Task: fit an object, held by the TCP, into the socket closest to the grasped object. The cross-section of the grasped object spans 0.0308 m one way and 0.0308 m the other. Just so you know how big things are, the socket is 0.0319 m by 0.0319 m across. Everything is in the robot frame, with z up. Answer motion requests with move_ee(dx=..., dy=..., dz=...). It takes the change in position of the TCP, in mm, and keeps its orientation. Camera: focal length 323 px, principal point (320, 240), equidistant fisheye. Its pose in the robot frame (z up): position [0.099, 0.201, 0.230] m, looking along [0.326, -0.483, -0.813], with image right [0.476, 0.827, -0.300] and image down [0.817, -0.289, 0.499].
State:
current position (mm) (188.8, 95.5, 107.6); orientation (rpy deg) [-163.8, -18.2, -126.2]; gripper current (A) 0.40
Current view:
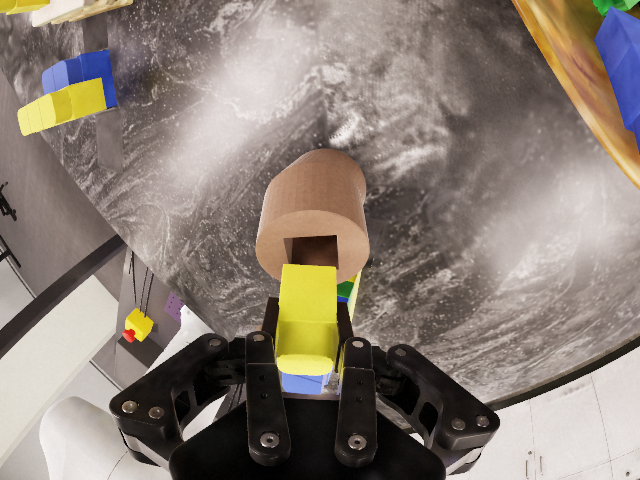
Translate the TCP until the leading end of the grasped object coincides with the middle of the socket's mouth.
move_ee(dx=-11.4, dy=5.9, dz=-10.0)
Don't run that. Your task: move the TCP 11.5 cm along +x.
move_ee(dx=115.0, dy=0.0, dz=0.0)
